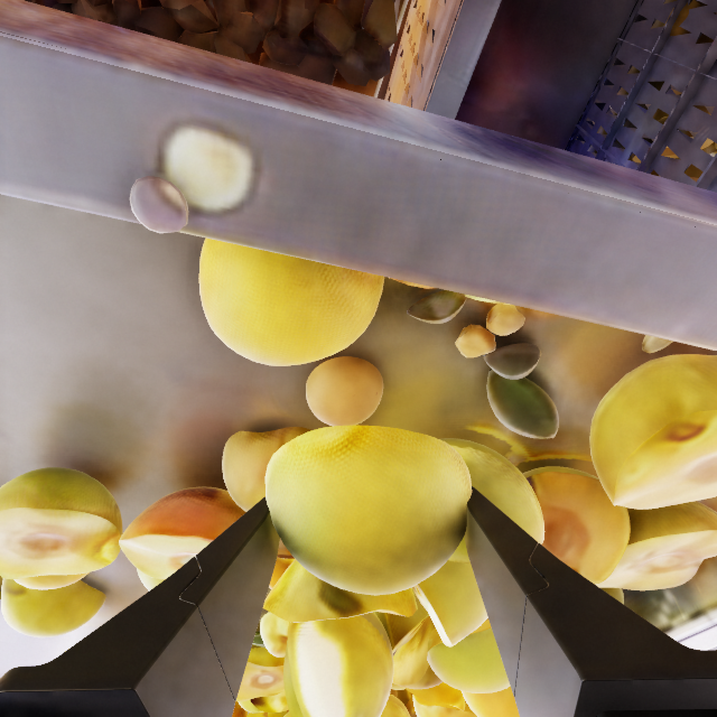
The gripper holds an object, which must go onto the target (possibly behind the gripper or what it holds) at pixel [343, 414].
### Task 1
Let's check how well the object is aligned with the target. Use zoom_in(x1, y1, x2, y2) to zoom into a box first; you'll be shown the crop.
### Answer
zoom_in(190, 360, 500, 670)
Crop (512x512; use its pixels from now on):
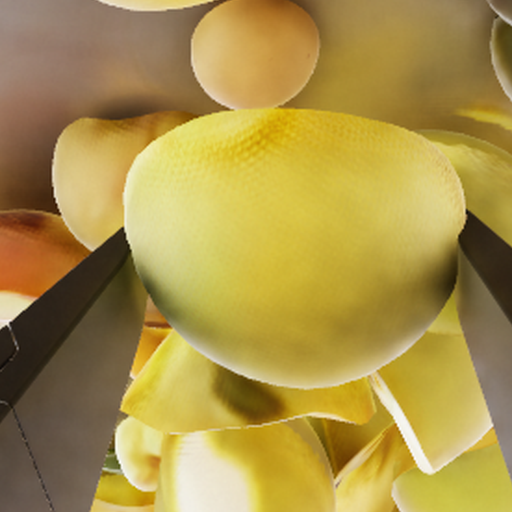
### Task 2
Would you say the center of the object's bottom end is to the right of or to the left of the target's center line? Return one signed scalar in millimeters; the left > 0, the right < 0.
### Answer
-7.8
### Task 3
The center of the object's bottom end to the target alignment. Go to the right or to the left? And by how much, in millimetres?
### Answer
7.8 mm left
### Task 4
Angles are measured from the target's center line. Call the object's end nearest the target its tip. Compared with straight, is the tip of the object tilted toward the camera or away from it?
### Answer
The tip is tilted 5.1° away from the camera.
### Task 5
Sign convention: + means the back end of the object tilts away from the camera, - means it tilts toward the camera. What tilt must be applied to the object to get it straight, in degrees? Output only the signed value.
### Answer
+5.1
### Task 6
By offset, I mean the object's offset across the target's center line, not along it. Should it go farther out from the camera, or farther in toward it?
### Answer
Farther out from the camera, 3.0 mm.
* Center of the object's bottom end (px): (291,208)
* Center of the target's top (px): (254,91)
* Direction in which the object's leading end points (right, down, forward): [0.01, -0.61, 0.79]
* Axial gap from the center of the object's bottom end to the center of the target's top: 32.0 mm
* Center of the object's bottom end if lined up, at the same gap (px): (251,216)
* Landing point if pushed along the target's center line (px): (289,82)
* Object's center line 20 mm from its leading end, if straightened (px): (293,308)
